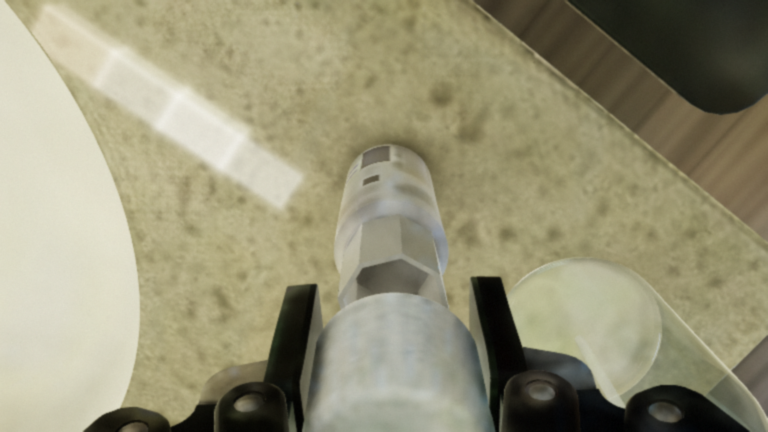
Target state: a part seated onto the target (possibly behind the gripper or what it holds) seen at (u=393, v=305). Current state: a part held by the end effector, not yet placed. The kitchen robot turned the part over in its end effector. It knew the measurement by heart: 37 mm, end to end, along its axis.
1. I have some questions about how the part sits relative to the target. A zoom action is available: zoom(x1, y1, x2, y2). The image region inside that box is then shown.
zoom(230, 72, 590, 432)
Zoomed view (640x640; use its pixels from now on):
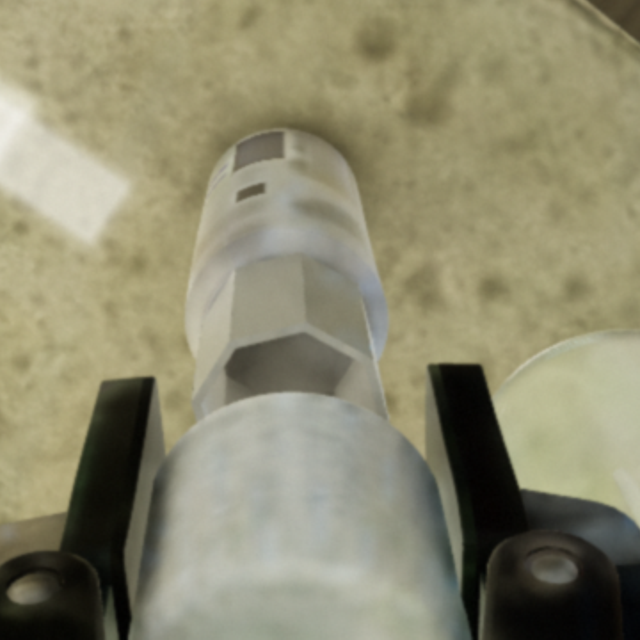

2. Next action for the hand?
Shift the part 3.9 mm away from the camera. Then slide it straight on.

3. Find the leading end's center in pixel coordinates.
(294, 512)

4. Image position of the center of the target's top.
(291, 415)

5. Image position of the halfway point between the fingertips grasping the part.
(293, 433)

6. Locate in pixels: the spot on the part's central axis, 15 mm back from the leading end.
(294, 585)

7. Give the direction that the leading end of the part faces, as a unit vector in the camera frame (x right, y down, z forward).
[0.02, -0.34, 0.94]

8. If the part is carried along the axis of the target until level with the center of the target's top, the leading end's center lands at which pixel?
(290, 390)

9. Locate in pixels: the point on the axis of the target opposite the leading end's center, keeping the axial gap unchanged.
(295, 541)

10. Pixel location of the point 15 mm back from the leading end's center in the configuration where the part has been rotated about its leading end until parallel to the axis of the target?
(297, 583)

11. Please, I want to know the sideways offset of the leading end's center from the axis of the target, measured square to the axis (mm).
3.9
